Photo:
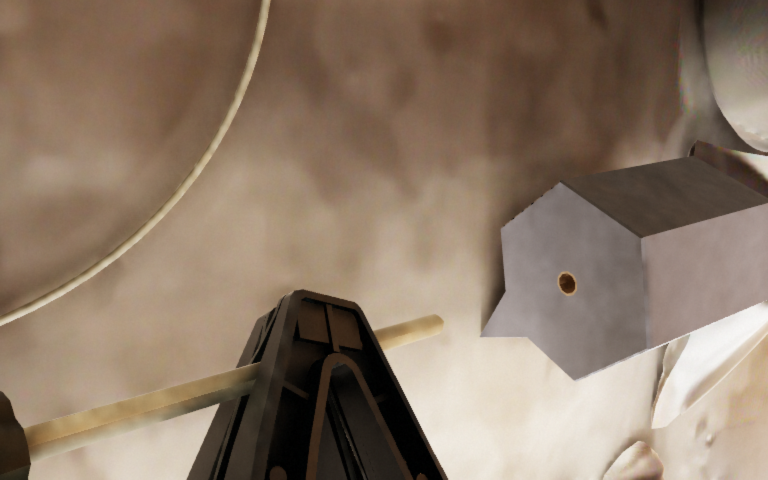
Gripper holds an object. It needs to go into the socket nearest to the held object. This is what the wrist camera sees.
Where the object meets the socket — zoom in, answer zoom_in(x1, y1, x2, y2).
zoom_in(240, 100, 620, 480)
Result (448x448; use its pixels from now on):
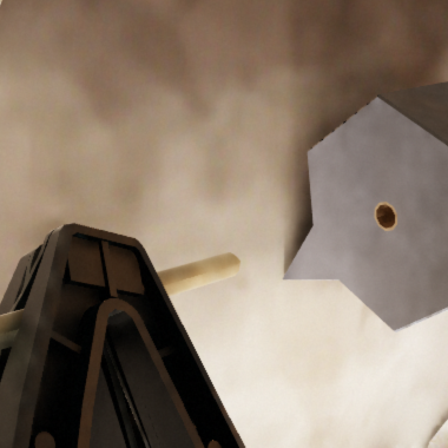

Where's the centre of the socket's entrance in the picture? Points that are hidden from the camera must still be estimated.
x=385, y=216

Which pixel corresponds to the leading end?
x=240, y=261

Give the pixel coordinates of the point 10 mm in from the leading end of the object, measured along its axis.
x=201, y=272

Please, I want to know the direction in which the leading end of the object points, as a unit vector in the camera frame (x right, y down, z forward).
[0.65, -0.09, 0.75]

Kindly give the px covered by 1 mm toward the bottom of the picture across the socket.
5.3

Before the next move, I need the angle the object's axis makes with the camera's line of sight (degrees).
38°

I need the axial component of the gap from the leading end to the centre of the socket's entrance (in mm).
39 mm

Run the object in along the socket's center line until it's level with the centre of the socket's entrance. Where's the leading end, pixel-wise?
x=401, y=212

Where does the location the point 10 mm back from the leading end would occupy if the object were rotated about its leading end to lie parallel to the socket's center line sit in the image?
x=191, y=276

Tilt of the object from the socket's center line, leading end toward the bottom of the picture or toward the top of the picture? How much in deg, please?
0°

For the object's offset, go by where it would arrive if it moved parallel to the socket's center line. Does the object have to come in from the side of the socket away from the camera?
No

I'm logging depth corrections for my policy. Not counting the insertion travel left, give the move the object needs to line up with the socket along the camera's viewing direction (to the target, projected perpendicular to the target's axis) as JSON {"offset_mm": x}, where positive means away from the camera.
{"offset_mm": 4}

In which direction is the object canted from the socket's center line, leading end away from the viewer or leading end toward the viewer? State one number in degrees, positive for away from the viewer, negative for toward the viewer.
+15

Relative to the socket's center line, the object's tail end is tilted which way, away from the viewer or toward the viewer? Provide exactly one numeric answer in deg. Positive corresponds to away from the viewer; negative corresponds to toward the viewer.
-15
